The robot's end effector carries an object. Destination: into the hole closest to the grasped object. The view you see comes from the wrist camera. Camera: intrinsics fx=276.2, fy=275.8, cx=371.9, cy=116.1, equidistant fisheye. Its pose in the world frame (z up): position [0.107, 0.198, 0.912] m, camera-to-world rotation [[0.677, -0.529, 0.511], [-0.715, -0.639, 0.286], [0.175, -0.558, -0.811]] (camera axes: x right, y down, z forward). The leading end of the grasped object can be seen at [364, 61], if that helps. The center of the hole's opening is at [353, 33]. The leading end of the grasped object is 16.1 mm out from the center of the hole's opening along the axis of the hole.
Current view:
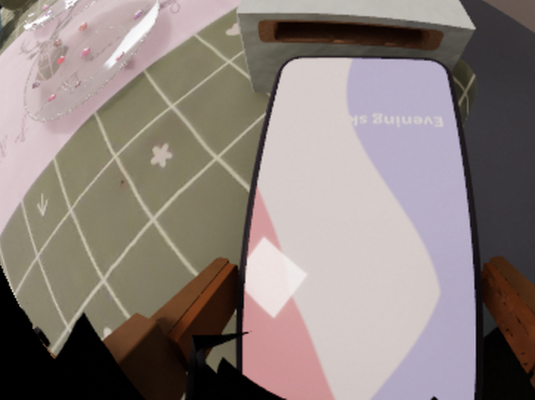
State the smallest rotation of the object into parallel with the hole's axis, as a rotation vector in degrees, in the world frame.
[-2, 1, 6]
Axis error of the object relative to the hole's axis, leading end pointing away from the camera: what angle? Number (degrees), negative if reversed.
-1
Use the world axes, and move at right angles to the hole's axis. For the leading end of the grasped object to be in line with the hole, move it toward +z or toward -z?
+z
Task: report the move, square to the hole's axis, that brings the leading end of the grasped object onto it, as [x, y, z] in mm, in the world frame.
[-2.9, 2.4, 1.4]
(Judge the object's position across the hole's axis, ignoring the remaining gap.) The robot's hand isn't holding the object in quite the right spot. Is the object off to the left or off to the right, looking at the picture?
It's off to the right.
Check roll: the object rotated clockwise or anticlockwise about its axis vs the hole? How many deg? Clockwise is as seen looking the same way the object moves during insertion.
9° anticlockwise
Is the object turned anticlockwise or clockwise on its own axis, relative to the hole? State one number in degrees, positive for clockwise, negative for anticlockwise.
-9
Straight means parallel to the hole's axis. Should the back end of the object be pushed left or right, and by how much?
Right, 6°
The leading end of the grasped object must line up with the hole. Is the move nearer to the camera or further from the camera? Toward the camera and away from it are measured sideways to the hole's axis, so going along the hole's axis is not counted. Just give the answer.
nearer
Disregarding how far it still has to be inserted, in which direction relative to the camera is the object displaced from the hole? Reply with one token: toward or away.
away
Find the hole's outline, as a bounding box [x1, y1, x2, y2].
[272, 21, 432, 48]
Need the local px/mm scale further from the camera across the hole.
1.7
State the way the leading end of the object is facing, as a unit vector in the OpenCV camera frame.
[0.01, -0.84, 0.54]
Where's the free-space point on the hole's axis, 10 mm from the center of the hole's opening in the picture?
[355, 48]
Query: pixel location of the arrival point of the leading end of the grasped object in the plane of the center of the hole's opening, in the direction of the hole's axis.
[361, 36]
